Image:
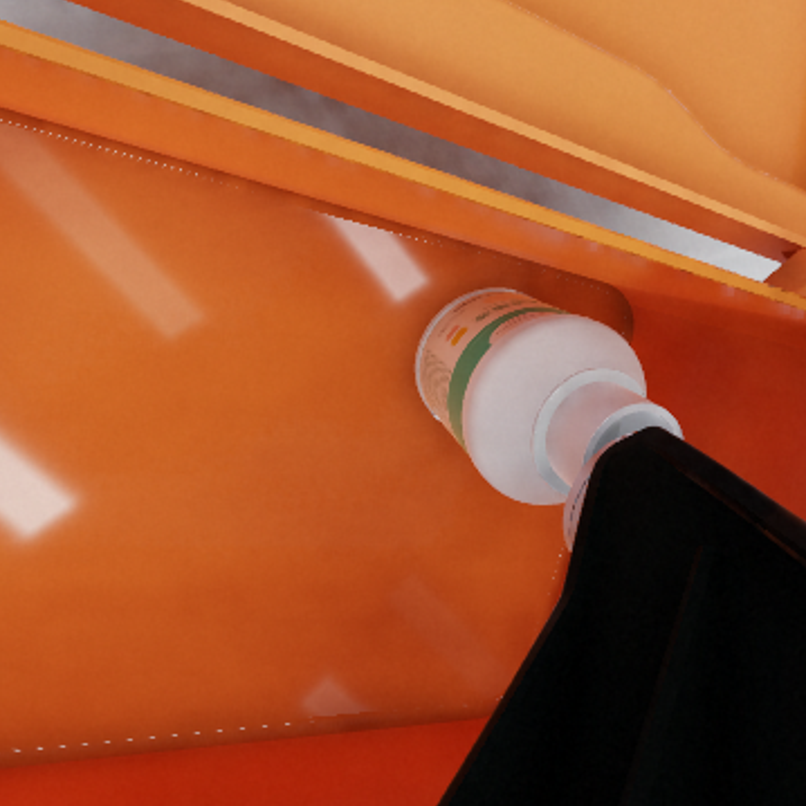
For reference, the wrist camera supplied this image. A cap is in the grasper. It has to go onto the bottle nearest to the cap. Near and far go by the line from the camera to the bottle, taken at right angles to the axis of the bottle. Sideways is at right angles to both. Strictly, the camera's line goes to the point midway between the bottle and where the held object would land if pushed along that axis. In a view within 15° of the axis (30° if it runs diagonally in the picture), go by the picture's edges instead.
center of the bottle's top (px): (635, 461)
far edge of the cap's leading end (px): (679, 536)
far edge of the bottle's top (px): (672, 489)
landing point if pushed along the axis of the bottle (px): (621, 491)

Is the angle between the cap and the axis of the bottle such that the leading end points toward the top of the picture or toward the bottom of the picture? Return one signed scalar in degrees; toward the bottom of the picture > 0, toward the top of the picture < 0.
-5

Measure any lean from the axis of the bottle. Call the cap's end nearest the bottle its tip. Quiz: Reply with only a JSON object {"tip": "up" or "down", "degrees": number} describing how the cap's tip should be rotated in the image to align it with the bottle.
{"tip": "down", "degrees": 5}
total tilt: 5°
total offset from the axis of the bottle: 6.2 mm
